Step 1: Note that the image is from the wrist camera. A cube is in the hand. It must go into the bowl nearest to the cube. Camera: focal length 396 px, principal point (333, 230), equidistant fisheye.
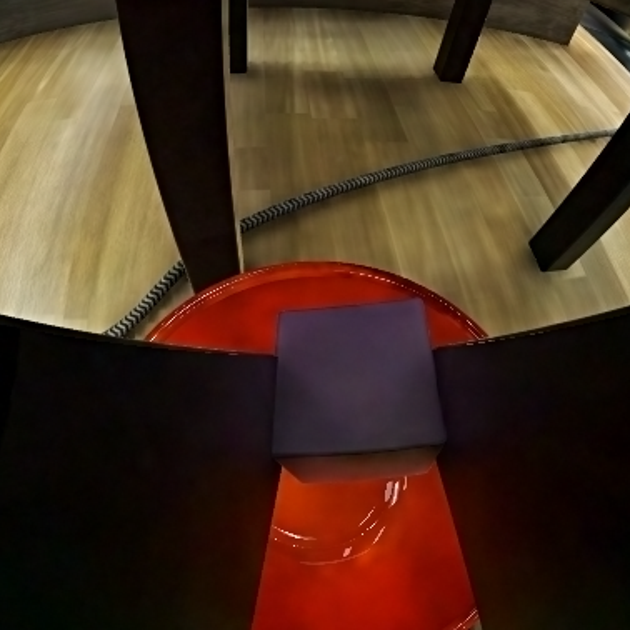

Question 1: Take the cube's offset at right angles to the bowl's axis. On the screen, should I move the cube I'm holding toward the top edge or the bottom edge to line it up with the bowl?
bottom

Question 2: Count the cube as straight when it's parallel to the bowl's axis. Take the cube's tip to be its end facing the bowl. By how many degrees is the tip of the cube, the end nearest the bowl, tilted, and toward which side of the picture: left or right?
13° to the right

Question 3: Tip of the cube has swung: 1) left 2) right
2

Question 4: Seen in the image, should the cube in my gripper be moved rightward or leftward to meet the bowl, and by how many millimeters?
Leftward, 4.8 mm

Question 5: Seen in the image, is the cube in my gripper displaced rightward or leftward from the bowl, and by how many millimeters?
Rightward, 4.8 mm

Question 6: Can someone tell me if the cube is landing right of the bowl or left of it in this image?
It's landing right of it.

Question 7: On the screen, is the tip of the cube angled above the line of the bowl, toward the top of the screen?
No
